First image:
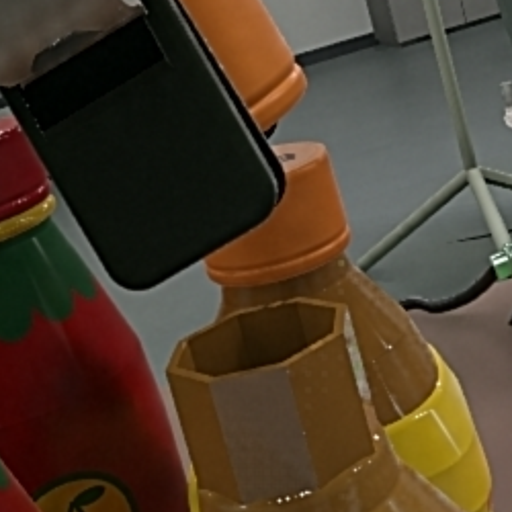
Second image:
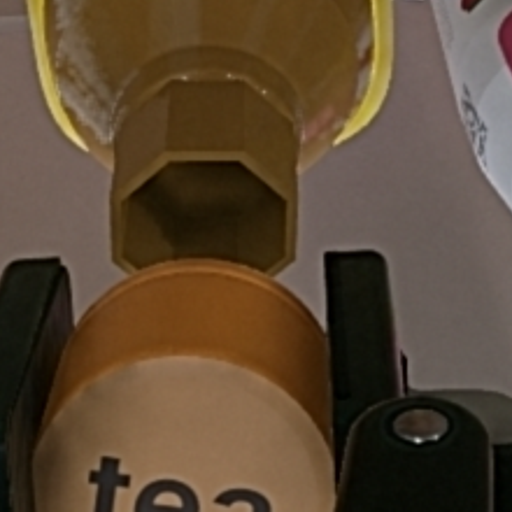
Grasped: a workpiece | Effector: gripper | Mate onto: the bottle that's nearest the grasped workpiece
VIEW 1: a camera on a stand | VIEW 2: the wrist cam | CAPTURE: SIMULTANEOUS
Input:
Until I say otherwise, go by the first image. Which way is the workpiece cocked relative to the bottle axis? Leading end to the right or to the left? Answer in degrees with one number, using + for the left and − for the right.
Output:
-14

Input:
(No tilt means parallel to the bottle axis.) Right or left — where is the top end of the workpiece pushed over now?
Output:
It is pushed over to the left.

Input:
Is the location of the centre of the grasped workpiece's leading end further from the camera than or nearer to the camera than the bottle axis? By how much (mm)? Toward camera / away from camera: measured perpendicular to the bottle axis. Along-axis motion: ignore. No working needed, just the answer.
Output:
further, 0.1 mm

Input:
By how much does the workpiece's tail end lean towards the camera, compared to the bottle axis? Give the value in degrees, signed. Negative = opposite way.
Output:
0

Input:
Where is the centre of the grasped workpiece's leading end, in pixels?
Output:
[206, 144]

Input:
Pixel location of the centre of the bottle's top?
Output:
[257, 336]

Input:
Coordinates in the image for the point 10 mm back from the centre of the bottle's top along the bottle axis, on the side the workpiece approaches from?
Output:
[238, 266]

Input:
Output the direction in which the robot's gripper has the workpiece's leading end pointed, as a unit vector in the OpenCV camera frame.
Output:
[0.48, 0.86, 0.16]

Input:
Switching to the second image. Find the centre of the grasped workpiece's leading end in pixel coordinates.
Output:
[199, 386]

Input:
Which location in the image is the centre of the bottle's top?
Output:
[204, 229]

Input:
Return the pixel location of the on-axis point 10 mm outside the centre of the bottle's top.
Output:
[202, 281]

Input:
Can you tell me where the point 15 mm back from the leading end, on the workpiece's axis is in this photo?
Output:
[188, 466]

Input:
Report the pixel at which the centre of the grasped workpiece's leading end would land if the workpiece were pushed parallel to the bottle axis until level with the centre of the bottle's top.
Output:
[205, 230]

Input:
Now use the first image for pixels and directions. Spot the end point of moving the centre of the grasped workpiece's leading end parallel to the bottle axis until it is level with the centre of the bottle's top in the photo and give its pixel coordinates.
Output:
[259, 336]

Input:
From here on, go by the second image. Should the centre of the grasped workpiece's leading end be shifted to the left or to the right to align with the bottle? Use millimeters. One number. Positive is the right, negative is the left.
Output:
-0.2
